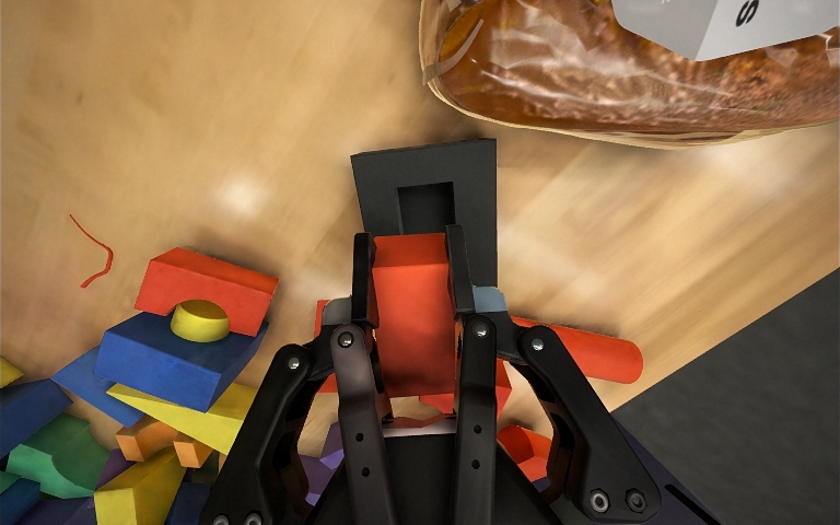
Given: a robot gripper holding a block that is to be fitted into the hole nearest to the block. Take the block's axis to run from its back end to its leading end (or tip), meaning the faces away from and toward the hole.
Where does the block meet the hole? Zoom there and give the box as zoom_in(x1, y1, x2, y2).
zoom_in(290, 120, 580, 410)
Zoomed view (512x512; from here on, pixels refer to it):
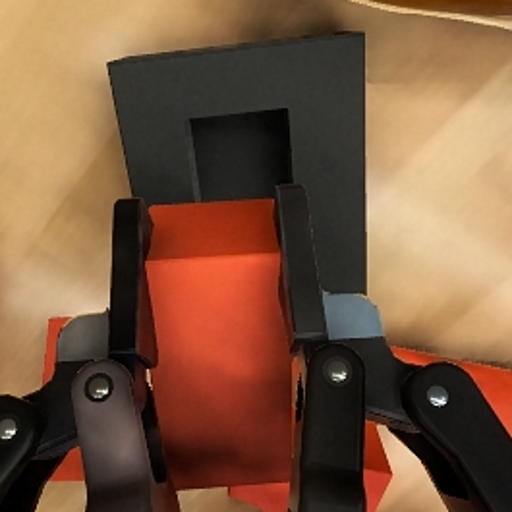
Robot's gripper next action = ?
Swing the block's back end 4° to the left, pivoting on its leading end. Roll it 4° anticlockwise, as seen from its back end. Shift the block 8.7 mm to the right and 18.9 mm toward the viewer. Then push it straight in.
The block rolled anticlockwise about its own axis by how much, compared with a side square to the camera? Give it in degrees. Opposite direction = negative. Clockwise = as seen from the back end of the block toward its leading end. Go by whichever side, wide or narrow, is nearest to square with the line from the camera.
1
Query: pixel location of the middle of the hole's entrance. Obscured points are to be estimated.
[245, 214]
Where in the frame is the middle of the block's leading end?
[218, 309]
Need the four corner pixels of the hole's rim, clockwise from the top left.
[182, 119], [288, 107], [300, 297], [209, 305]
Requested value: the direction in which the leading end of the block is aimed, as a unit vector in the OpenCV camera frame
[-0.05, -0.43, 0.90]
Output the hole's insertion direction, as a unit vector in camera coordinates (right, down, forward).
[0.02, -0.40, 0.92]
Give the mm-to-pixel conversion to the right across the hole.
2.6
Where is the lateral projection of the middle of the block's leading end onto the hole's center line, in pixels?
[247, 257]
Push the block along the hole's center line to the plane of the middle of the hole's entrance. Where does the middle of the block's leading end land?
[222, 259]
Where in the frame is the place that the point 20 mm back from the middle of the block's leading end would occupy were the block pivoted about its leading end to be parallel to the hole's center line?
[216, 344]
